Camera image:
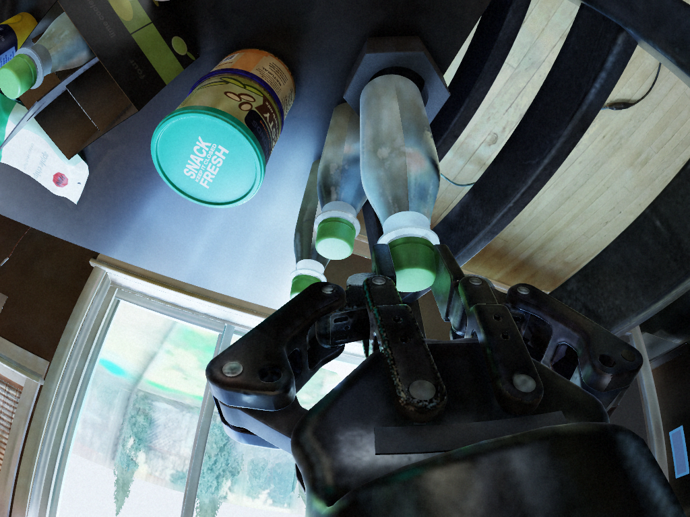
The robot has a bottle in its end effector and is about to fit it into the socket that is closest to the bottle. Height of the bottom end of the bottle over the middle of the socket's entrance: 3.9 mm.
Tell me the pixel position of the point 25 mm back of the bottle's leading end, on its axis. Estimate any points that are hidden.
[393, 118]

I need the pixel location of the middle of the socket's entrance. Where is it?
[397, 95]

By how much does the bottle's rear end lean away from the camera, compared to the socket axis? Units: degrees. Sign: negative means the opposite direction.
4

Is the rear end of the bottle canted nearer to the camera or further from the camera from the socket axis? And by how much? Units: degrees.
further, 4°

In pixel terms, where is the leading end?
[390, 101]

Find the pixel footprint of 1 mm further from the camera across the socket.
1.1

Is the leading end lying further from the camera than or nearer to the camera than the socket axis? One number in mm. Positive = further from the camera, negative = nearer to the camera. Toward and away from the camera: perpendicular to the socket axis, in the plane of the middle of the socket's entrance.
3.6

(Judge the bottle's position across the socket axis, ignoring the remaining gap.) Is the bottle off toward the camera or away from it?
away

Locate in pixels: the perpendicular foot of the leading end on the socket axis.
[397, 97]

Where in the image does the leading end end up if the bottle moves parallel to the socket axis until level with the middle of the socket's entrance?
[390, 99]

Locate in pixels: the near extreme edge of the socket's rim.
[395, 66]

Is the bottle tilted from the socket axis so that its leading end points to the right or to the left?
left

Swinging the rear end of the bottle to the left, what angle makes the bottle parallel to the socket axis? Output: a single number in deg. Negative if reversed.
3
